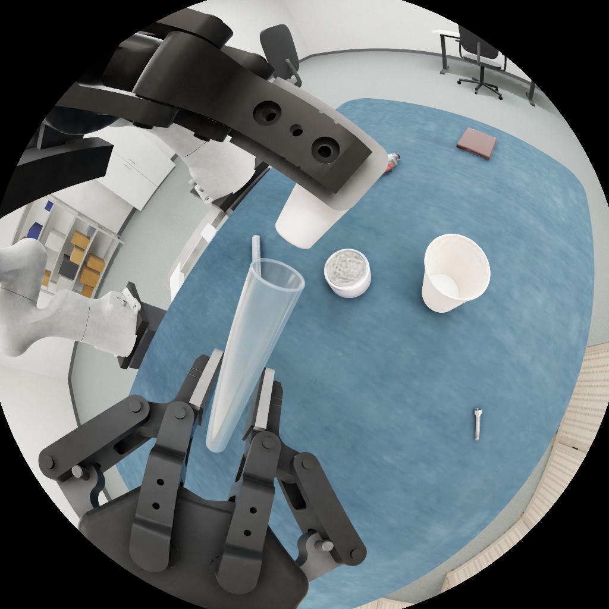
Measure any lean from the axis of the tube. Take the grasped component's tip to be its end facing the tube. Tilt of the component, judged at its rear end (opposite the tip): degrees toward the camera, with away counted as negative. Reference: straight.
4°
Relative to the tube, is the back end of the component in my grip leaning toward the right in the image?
Yes
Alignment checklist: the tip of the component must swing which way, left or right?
right
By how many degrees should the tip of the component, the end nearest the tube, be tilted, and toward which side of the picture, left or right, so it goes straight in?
11° to the right
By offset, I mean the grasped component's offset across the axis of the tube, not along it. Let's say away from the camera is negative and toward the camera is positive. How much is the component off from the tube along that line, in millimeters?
-5.2 mm
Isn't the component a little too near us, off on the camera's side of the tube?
No
